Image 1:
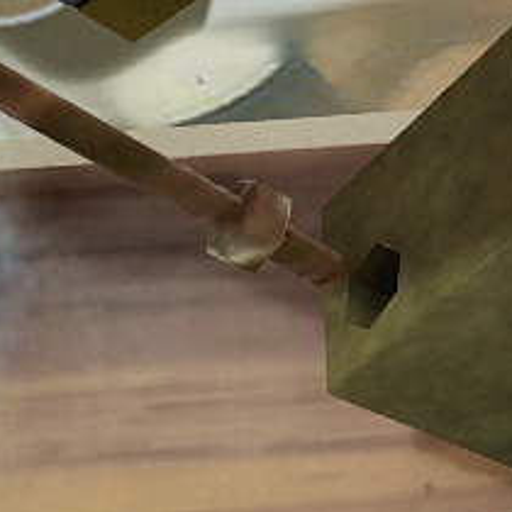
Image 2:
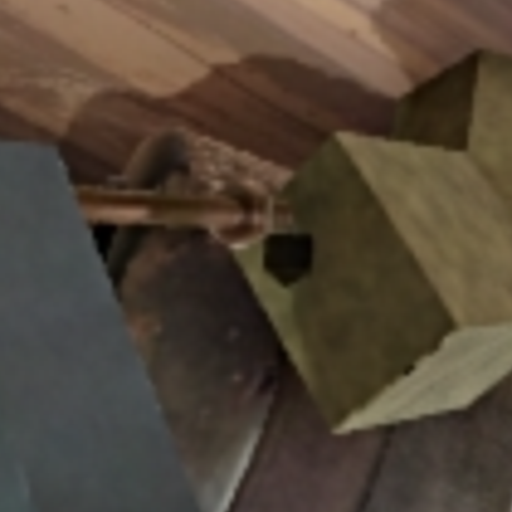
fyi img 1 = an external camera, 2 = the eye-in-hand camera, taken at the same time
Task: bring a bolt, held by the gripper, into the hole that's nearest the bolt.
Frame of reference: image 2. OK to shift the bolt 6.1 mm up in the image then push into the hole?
Not yet. That move goes the wrong way. Swing the bolt's tail end 4.5 degrees away from the camera, pivoting on its leading end. Shift the bolt 6.1 mm down in the image. Then slide it straight in.
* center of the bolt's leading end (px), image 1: (333, 273)
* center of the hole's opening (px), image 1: (372, 285)
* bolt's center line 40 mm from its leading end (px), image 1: (35, 106)
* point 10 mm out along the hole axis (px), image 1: (301, 253)
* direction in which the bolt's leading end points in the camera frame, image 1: [0.73, 0.38, 0.57]
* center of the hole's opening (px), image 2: (287, 253)
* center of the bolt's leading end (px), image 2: (282, 215)
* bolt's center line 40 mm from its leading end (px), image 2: (125, 206)
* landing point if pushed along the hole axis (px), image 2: (290, 216)
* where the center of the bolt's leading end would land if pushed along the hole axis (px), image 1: (348, 279)
